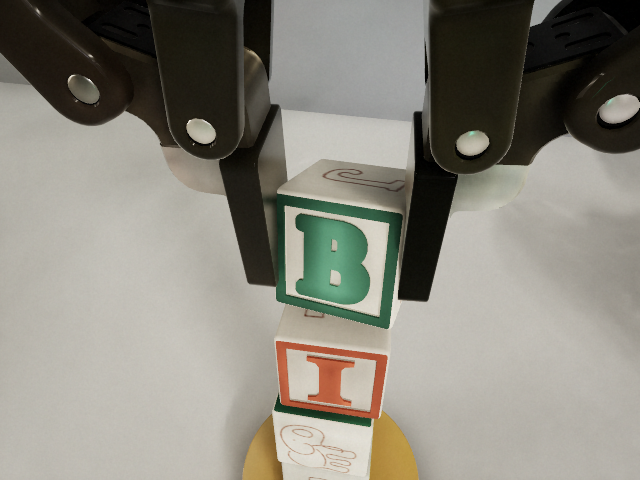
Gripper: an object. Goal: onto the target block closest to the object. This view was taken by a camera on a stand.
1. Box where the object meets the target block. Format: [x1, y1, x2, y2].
[250, 150, 530, 430]
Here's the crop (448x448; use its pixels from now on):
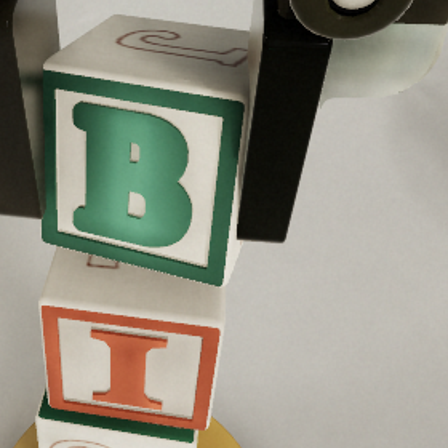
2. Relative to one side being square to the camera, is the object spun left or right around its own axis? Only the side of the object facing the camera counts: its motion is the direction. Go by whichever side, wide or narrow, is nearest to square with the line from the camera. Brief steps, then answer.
Across its bottom, its midline runs from [76, 199] to [246, 237]
Square to the camera, that would run from [70, 211] to [247, 224]
So it's rolled about 16° left
Answer: Left
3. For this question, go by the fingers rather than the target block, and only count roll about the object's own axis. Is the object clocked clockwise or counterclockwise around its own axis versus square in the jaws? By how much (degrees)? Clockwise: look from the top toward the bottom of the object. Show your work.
Across its bottom, its midline runs from [76, 199] to [246, 237]
Square in the fingers, that would run from [70, 209] to [248, 226]
So it's rolled about 13° clockwise
Answer: 13° clockwise
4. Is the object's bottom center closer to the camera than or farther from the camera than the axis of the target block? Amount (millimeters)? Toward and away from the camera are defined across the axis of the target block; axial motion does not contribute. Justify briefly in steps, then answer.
Bottom at [158, 217], target block at [141, 246]
Gap along the axis ≈ 6.8 mm
Pushed straight on, it lands at [156, 246]
Its miss has a component of 1.2 px farther from the camera
Scale that way ≈ 4.04 px/mm
Offset = 1.2 / 4.04 = 0.3 mm
Answer: 0.3 mm farther
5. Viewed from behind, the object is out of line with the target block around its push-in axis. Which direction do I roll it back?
Counterclockwise
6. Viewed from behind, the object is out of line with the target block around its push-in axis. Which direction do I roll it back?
Counterclockwise
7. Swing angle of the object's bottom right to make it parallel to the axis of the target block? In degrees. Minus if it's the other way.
1
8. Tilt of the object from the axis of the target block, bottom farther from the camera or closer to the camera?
Closer
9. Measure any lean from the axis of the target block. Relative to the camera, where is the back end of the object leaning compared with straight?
Away from the camera
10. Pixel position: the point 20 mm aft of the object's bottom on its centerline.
[165, 110]
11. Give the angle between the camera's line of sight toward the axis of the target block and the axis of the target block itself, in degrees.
45
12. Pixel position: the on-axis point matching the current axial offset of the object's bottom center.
[142, 218]
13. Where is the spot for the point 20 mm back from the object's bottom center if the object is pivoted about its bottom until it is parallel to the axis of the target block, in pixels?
[163, 120]
